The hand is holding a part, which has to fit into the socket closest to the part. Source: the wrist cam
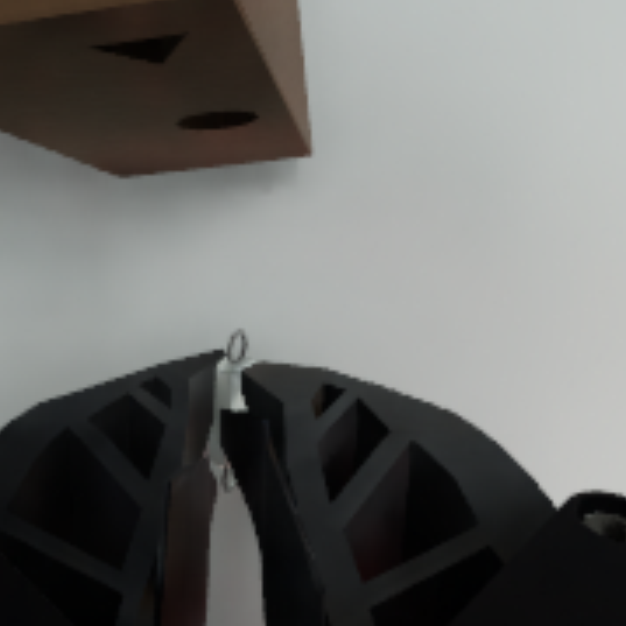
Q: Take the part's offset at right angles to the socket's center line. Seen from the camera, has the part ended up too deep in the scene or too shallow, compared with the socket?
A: Too deep
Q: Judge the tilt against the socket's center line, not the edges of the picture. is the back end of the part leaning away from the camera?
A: yes
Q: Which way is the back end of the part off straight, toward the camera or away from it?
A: Away from the camera, by 13°.
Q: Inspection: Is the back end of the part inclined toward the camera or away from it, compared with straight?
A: The back end is inclined 13° away from the camera.
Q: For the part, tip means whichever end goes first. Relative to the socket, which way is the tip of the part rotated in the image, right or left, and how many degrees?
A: Right, 7 degrees
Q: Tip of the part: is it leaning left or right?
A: Right.
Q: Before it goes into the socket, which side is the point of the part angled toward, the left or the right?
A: It's angled toward the right.
